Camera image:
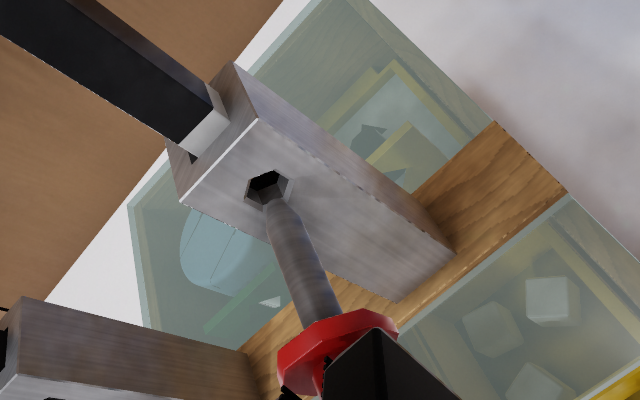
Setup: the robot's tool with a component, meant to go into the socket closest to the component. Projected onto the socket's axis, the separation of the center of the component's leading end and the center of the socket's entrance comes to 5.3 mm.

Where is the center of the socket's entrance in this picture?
[268, 190]
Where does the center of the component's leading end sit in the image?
[275, 204]
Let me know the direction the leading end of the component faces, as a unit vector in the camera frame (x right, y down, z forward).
[-0.34, -0.70, 0.63]
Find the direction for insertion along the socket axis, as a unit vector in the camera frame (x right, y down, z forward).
[-0.34, -0.65, 0.68]
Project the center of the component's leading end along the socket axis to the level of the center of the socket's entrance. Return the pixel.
[266, 184]
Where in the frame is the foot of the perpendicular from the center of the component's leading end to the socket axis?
[277, 210]
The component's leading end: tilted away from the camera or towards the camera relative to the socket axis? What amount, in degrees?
towards, 5 deg
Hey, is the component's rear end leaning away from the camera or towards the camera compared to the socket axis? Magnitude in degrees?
away, 5 deg
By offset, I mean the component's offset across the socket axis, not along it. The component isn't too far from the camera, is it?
No, it isn't.
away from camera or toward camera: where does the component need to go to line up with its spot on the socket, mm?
away from camera, 2 mm
